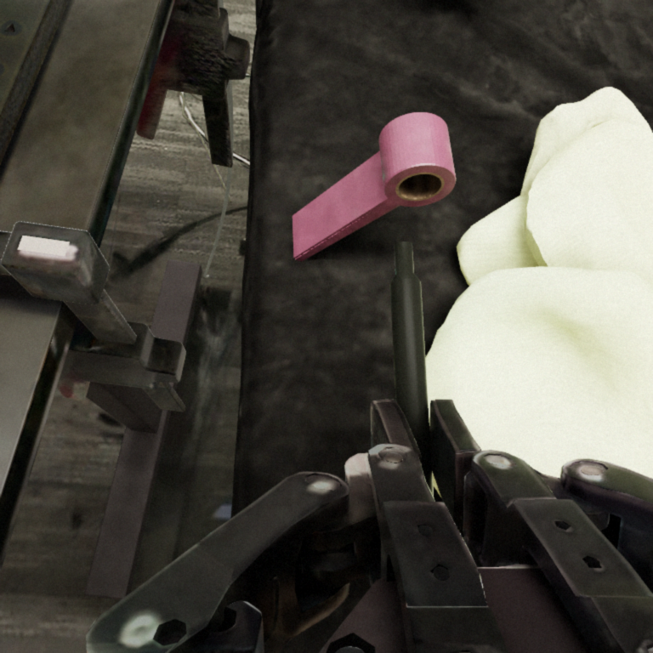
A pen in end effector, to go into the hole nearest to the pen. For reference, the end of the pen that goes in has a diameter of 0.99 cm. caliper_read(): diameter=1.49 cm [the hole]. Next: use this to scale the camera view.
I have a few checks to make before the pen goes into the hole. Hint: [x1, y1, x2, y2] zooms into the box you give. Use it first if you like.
[290, 100, 550, 360]
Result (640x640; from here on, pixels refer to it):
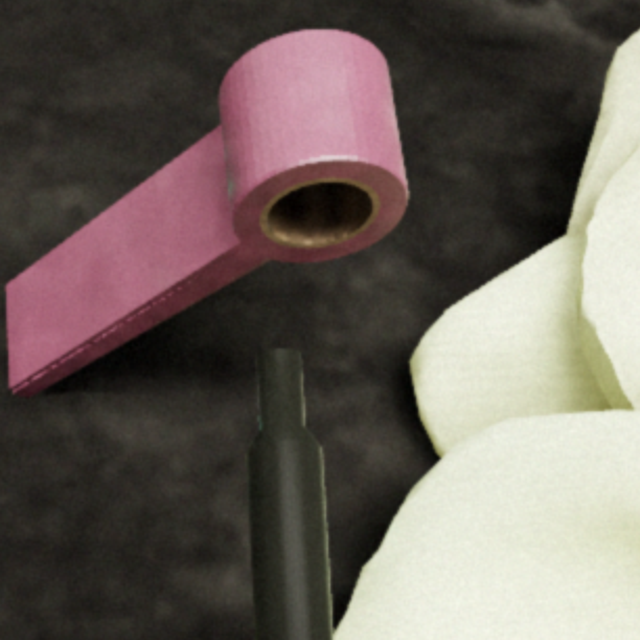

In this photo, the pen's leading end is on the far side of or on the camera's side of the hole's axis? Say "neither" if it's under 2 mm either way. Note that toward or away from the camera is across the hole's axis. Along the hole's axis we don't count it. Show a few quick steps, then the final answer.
Leading end at (278, 355), hole at (319, 214)
Gap along the axis ≈ 24.0 mm
Pushed straight in, it lands at (260, 203)
Its miss has a component of 20.8 px towards the camera
Scale that way ≈ 4.12 px/mm
Offset = 20.8 / 4.12 = 5.0 mm
Final answer: camera's side

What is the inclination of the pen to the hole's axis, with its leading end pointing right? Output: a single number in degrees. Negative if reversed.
4

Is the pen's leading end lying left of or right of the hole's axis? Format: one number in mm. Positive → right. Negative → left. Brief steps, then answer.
Leading end at (278, 355), hole at (319, 214)
Gap along the axis ≈ 24.0 mm
Pushed straight in, it lands at (260, 203)
Its miss has a component of 57.2 px left
Scale that way ≈ 7.23 px/mm
Offset = 57.2 / 7.23 = 7.9 mm
Final answer: -7.9

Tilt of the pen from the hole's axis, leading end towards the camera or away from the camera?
towards

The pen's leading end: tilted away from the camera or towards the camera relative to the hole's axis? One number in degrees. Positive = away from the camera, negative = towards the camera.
-11
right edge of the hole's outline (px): (373, 205)
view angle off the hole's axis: 56 deg
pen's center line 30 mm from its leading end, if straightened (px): (302, 566)
